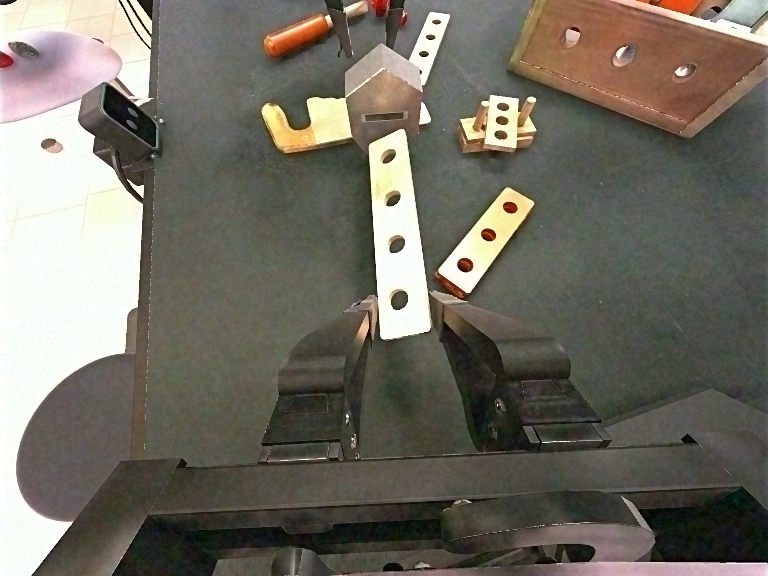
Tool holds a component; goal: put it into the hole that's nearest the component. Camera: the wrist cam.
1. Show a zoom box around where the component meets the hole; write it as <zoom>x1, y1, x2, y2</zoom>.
<zoom>300, 80, 490, 270</zoom>
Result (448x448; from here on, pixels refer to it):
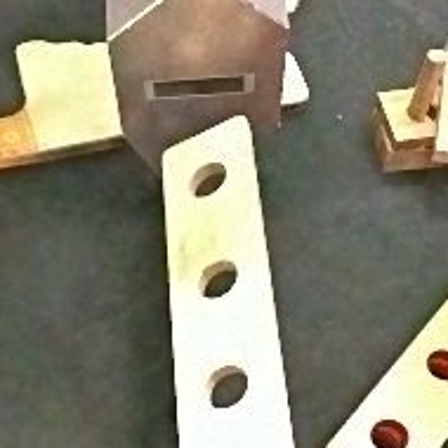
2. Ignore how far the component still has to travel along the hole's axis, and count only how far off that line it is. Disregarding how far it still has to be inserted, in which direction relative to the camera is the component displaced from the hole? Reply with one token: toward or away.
away
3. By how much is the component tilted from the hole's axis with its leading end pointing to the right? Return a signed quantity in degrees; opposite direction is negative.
-1
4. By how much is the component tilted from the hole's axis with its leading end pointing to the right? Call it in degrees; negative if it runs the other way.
-1
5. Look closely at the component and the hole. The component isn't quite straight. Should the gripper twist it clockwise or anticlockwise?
clockwise
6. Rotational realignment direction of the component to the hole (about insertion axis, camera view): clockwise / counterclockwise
clockwise
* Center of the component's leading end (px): (204, 138)
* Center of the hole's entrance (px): (199, 87)
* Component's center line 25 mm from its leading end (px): (210, 197)
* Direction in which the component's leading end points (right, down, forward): [-0.07, -0.93, 0.35]
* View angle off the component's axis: 38 degrees
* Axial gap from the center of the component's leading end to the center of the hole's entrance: 19.0 mm
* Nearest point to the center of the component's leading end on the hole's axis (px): (203, 129)
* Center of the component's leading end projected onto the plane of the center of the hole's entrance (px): (201, 96)
